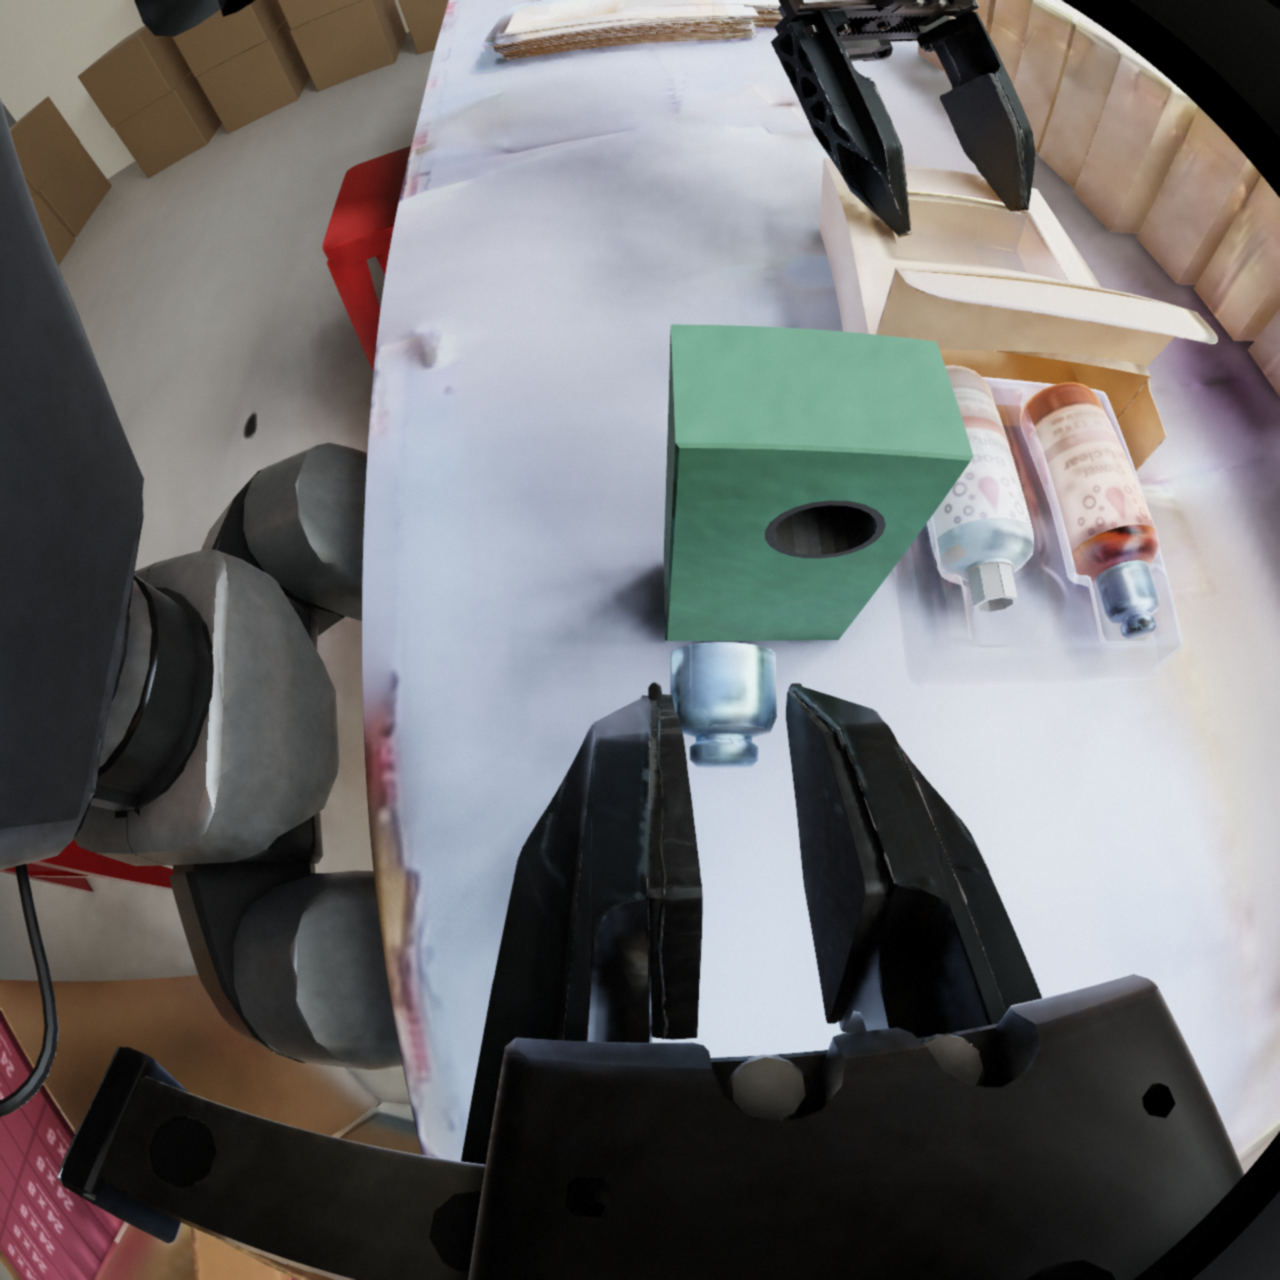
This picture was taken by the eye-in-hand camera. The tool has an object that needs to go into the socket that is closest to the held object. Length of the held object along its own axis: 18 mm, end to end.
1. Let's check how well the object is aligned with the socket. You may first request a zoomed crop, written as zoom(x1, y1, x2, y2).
zoom(420, 340, 1010, 930)
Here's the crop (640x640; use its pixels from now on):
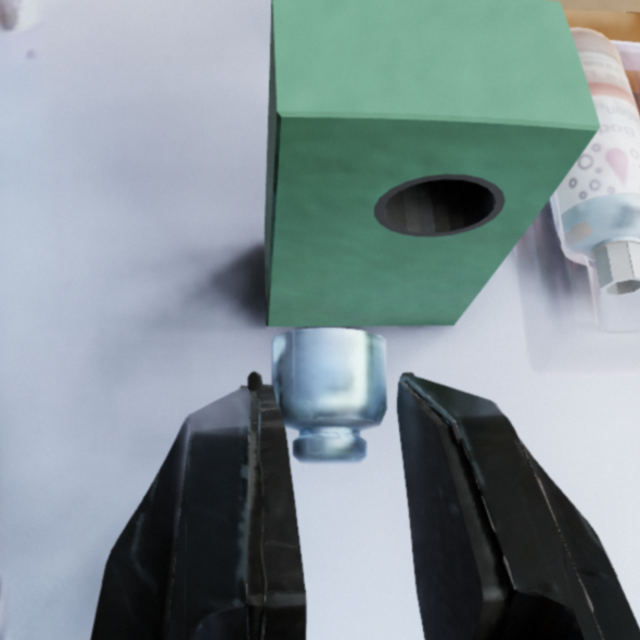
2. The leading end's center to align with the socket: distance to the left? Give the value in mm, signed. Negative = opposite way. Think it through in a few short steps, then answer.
Leading end at (328, 341), socket at (439, 208)
Gap along the axis ≈ 22.8 mm
Pushed straight in, it lands at (321, 208)
Its miss has a component of 117.9 px to the left
Scale that way ≈ 6.05 px/mm
Offset = 117.9 / 6.05 = 19.5 mm
Answer: -19.5
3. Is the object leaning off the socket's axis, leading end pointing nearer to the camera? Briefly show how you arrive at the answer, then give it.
If it were straight, the object would be seen about 72° from end-on
It's seen about 76° from end-on
Its tail end leans 76 - 72 = 4° further from the camera, so its leading end points nearer to the camera
Answer: Yes
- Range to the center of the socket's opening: 12.1 cm
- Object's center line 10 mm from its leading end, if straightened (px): (331, 405)
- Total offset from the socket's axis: 19.8 mm
